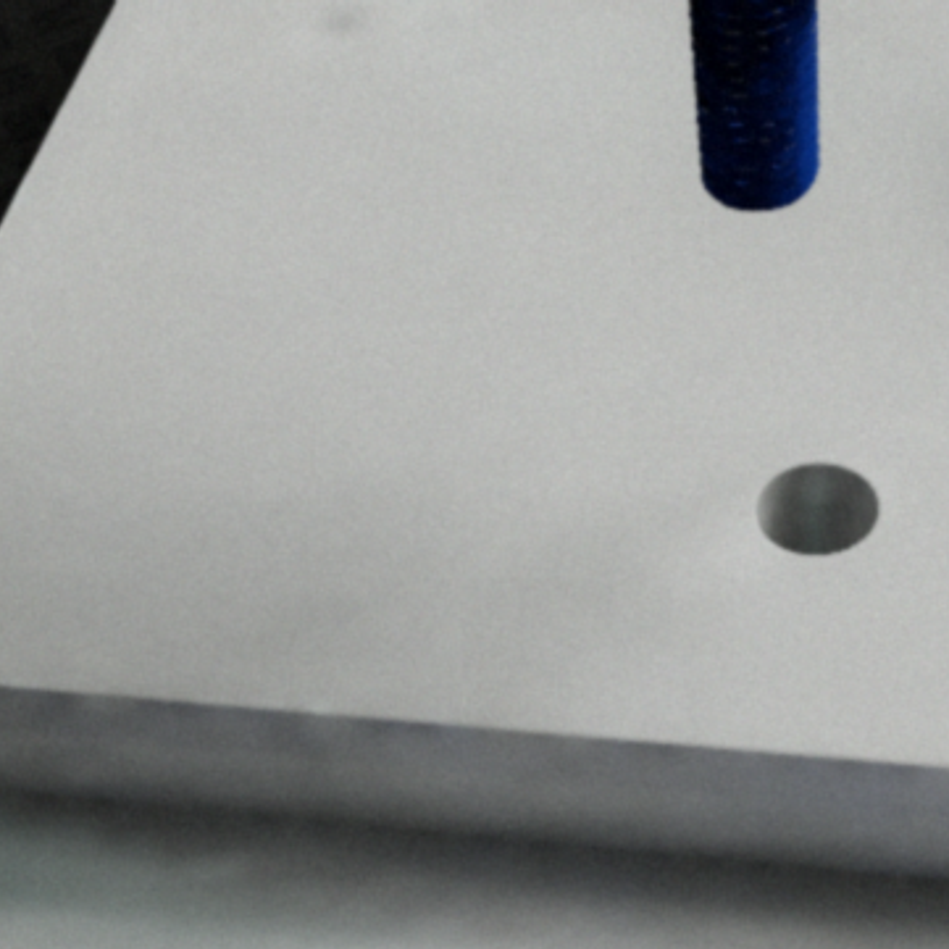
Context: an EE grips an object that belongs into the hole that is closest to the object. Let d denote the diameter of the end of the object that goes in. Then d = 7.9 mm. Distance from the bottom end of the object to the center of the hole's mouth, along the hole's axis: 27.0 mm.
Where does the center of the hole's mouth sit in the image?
[816, 507]

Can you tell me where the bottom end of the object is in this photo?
[760, 174]

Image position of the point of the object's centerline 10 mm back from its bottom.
[755, 61]

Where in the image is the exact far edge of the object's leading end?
[758, 133]

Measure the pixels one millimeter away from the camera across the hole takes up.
10.0

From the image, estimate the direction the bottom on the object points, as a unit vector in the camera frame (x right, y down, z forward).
[0.08, 0.58, 0.81]

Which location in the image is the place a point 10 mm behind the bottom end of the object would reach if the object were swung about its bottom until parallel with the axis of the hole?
[753, 52]

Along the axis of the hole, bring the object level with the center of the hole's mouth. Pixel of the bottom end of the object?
[774, 451]

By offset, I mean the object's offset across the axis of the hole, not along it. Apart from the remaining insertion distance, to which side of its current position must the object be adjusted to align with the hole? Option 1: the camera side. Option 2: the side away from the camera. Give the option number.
1

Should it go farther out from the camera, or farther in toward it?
Farther in toward the camera, 6.0 mm.

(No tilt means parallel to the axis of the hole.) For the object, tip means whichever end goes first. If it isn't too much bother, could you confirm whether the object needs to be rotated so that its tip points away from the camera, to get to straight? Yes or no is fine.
No

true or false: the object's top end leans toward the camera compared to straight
true

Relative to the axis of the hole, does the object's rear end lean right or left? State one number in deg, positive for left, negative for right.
0
